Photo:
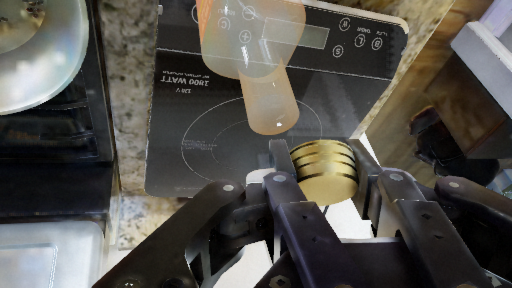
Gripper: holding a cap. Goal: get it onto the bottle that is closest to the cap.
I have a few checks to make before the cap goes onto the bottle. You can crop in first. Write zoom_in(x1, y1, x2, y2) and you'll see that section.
zoom_in(200, 40, 400, 240)
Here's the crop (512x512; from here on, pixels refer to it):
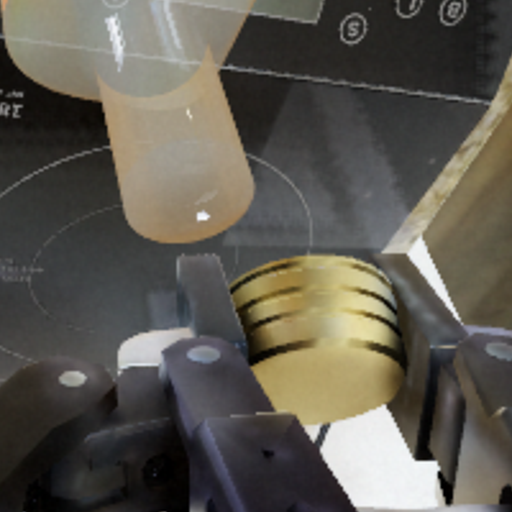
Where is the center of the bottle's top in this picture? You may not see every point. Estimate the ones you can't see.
[189, 200]
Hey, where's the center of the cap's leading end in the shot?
[302, 304]
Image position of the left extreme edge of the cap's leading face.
[216, 318]
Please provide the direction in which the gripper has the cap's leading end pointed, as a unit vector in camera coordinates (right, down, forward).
[-0.03, -0.82, 0.57]
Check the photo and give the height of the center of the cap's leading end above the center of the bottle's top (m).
0.023
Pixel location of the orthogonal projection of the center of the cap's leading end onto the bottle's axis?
[216, 300]
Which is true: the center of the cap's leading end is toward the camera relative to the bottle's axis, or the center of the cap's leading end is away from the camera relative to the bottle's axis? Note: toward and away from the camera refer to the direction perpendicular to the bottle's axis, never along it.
Away
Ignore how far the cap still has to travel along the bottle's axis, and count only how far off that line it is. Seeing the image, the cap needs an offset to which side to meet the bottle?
The left
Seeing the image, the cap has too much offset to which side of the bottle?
The right
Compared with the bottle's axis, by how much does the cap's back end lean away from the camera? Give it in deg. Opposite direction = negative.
1
